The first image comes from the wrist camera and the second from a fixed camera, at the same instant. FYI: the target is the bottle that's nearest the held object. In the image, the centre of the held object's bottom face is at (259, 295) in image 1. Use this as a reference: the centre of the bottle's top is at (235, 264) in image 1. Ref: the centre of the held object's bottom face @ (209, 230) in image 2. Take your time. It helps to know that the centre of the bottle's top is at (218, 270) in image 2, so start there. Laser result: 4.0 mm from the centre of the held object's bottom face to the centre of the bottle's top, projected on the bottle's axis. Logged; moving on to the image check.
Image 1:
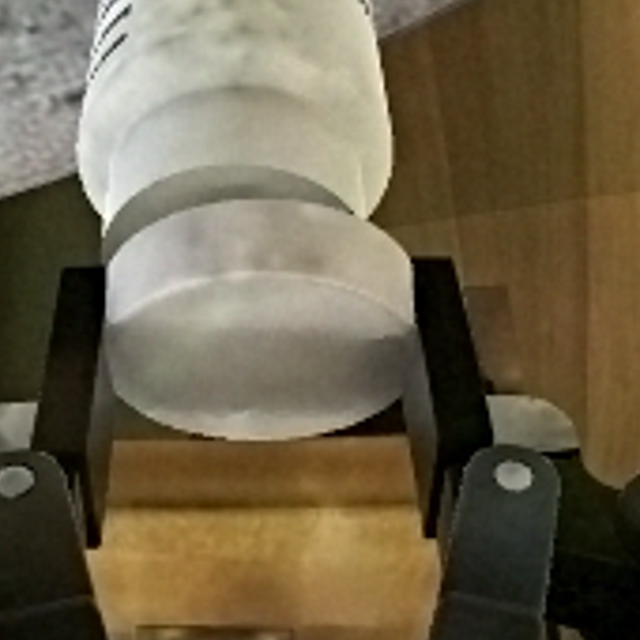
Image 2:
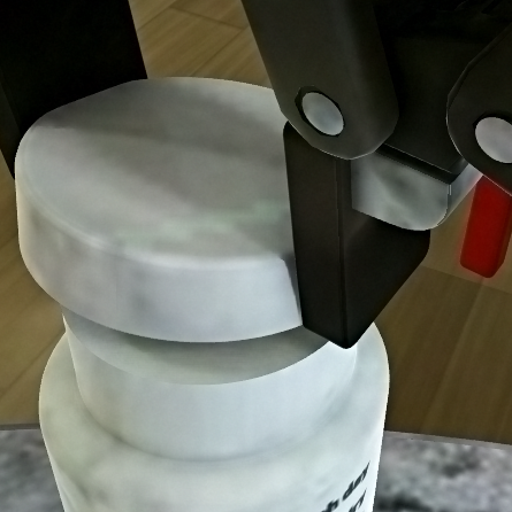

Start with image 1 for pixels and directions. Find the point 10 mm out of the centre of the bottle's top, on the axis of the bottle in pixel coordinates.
(235, 315)
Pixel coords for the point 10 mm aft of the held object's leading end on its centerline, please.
(260, 352)
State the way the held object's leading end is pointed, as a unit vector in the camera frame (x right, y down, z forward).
[0.02, -0.81, 0.59]
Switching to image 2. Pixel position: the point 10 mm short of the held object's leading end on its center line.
(213, 173)
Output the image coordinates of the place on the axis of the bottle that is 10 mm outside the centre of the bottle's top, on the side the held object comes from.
(216, 219)
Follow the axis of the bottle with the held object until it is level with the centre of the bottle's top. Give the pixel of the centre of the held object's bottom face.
(210, 250)
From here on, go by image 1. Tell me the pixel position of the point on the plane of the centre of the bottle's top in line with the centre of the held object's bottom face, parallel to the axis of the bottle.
(259, 275)
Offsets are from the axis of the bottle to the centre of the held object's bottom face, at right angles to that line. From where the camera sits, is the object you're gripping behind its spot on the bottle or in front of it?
Behind
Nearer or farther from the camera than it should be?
farther
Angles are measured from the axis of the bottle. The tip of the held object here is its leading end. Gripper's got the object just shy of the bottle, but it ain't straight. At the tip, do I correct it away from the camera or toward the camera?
Away
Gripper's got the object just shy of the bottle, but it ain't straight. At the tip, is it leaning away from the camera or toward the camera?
Toward
